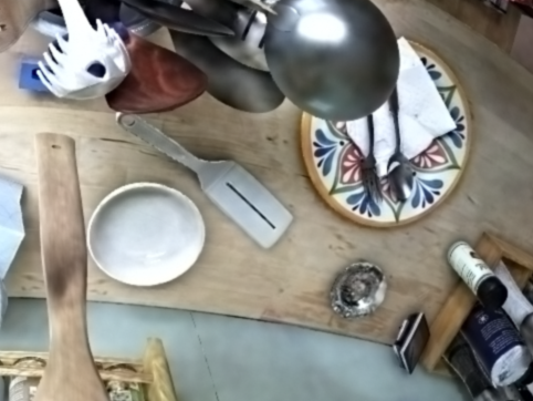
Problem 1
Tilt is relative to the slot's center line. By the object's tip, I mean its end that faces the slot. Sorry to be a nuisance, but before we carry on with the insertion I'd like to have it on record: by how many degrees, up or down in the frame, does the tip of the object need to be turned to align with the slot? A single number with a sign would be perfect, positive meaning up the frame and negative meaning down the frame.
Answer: -7°
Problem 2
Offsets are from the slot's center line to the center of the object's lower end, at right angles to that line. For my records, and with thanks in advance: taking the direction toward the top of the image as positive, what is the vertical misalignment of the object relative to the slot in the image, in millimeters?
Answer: -2.5 mm
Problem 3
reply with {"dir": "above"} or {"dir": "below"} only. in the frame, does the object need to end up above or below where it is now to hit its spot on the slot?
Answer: {"dir": "above"}
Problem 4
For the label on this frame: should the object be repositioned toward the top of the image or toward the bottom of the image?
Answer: Top
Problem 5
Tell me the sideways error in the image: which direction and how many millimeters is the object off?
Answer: Left, 3.5 mm
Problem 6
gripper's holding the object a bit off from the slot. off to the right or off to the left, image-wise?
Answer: to the left
